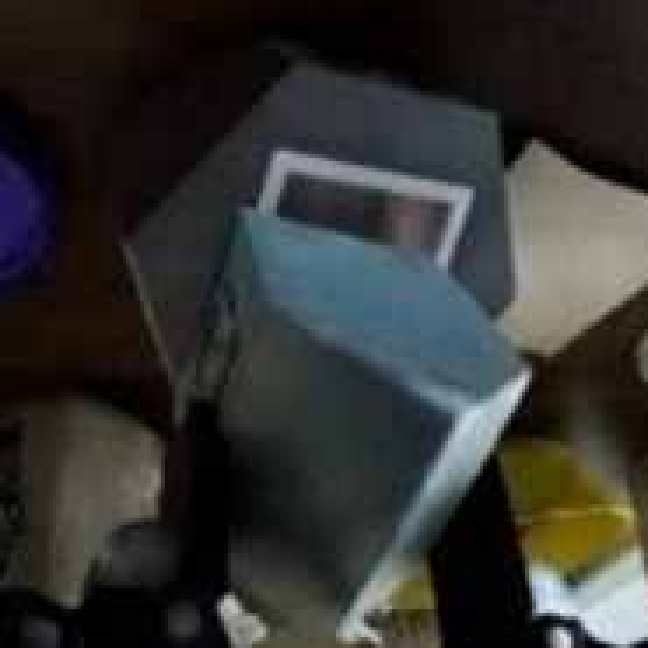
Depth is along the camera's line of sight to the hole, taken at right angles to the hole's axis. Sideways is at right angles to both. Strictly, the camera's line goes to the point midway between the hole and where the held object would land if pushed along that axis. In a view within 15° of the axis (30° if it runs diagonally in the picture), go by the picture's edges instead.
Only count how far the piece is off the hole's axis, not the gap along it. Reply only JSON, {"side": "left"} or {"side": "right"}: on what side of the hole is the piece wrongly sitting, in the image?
{"side": "left"}
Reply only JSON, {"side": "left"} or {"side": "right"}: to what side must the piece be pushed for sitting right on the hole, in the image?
{"side": "right"}
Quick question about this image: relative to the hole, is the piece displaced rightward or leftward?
It's displaced leftward.
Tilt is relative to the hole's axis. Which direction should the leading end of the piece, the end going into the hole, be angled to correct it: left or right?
left
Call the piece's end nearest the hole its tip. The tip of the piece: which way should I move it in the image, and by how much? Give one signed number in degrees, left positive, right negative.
7°
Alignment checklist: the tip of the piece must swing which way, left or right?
left
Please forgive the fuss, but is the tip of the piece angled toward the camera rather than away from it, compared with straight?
No
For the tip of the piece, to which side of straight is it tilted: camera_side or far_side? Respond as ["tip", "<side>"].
["tip", "far_side"]
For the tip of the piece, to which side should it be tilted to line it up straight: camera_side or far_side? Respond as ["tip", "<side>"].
["tip", "camera_side"]
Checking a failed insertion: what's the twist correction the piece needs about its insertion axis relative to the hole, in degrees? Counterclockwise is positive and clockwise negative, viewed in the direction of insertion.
3°
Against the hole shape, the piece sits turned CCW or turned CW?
CW
